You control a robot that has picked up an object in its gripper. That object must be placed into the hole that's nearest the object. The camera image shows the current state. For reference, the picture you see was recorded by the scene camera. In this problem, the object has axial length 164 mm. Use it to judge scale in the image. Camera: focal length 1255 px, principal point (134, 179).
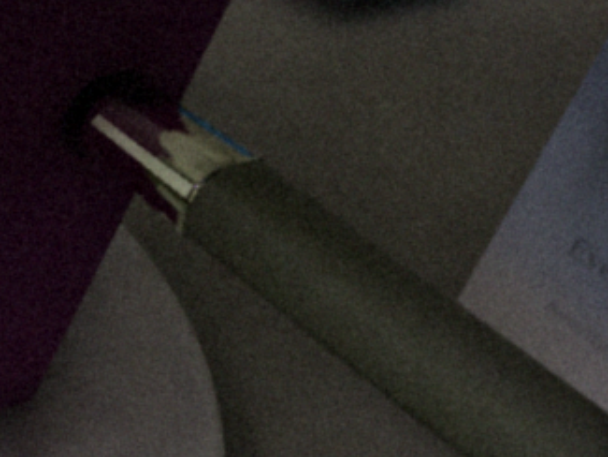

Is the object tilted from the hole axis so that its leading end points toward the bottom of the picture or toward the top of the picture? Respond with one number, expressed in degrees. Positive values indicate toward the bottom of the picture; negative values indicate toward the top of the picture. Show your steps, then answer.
Leading end at (122, 116)
50 mm back along its center line: (476, 397)
If it were straight, that would be at (483, 387)
The difference has a component of 12.1 px toward the bottom of the picture
At about 10.43 px/mm, that's 12.1 / 10.43 = 1.2 mm
Its rear end leans asin(1.2 / 50) = 1° that way, so its leading end points toward the top of the picture
So: -1
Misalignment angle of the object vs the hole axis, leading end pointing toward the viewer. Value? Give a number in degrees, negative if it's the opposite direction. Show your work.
If it were straight, the object would be seen about 60° from end-on
It's seen about 60° from end-on
Its rear end leans 60 - 60 = 0°
So: 0
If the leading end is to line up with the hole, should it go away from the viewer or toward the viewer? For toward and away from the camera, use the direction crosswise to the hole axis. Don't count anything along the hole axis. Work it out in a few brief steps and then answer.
Leading end at (122, 116), hole at (110, 114)
Gap along the axis ≈ 2.4 mm
Pushed straight in, it lands at (108, 105)
Its miss has a component of 7.1 px toward the viewer
Scale that way ≈ 4.43 px/mm
Offset = 7.1 / 4.43 = 1.6 mm
So: away
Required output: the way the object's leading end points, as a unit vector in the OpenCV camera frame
[-0.68, -0.56, 0.46]
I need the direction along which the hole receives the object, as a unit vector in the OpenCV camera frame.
[-0.70, -0.54, 0.47]
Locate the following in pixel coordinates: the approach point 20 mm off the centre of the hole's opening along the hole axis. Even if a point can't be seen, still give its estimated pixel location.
(236, 209)
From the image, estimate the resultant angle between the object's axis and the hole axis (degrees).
1
